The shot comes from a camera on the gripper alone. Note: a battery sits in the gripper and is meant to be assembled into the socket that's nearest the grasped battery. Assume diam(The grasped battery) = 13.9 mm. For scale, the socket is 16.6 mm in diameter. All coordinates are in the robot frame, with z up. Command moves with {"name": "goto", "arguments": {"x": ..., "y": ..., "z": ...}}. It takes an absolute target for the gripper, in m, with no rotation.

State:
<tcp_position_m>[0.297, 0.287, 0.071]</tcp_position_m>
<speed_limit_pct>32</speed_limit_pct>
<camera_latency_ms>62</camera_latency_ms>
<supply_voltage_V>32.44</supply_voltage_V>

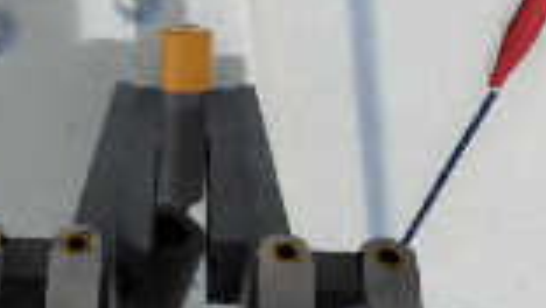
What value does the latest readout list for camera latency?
62 ms
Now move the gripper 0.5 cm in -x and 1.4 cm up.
{"name": "goto", "arguments": {"x": 0.292, "y": 0.287, "z": 0.085}}
